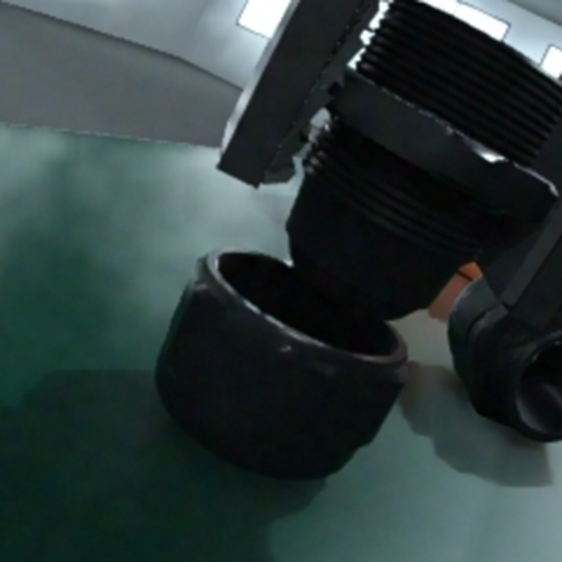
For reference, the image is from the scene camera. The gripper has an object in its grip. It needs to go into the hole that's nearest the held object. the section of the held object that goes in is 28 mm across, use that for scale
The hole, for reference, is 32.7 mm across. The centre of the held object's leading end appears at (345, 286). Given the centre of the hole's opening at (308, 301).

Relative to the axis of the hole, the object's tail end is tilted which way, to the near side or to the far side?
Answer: Near side
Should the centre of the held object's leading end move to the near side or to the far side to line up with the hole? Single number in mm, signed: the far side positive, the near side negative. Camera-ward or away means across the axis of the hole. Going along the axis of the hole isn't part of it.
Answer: 0.4
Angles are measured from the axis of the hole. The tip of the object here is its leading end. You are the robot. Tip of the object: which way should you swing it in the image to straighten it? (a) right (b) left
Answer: a
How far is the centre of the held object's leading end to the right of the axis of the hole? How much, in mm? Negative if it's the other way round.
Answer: 4.3
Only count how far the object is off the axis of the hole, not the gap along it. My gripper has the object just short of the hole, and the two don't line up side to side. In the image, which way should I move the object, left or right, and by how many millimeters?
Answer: Left, 4.3 mm
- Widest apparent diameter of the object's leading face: 136 px
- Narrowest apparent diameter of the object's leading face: 38 px
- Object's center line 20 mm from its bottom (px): (405, 181)
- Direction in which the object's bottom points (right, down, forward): [-0.48, 0.85, 0.23]
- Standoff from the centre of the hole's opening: 5.3 mm
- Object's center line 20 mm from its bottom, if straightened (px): (400, 178)
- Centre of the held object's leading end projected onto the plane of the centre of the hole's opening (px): (331, 313)
